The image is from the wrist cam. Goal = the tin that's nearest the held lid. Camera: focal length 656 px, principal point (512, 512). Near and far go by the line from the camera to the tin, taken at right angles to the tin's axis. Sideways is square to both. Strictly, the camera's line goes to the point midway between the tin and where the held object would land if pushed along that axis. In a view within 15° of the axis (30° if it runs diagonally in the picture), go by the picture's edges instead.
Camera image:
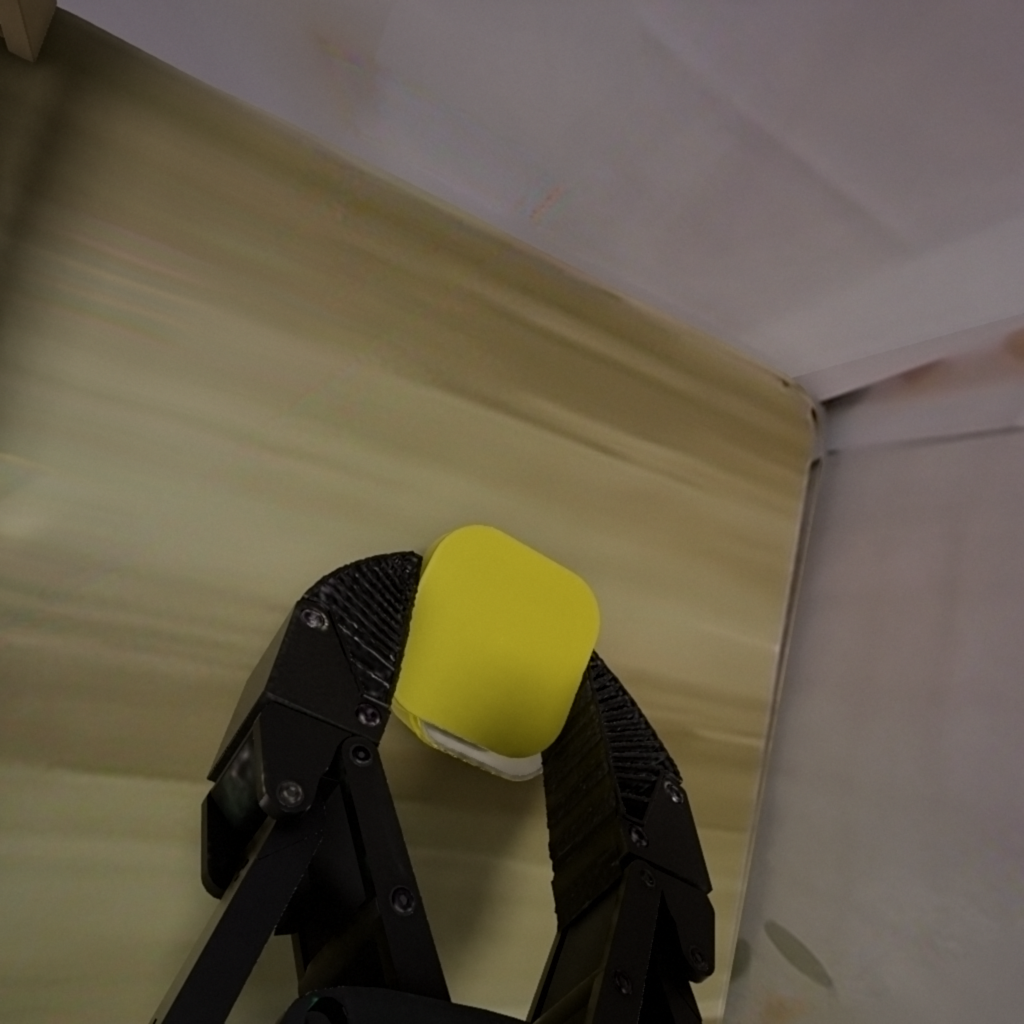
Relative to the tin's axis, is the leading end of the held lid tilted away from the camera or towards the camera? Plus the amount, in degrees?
5° away

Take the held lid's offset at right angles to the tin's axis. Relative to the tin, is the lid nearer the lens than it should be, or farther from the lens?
Nearer

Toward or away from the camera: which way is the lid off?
Toward the camera

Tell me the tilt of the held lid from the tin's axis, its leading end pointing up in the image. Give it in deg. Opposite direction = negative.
-6

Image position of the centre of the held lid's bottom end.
(486, 639)

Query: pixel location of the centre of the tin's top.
(510, 685)

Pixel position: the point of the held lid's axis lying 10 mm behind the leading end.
(499, 639)

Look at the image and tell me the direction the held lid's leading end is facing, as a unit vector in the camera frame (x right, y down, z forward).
[-0.39, 0.17, 0.90]

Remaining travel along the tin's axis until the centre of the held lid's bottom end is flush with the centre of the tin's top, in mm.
16 mm

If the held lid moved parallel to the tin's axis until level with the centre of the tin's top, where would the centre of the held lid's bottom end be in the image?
(466, 631)

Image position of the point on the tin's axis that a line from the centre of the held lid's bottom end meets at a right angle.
(533, 696)
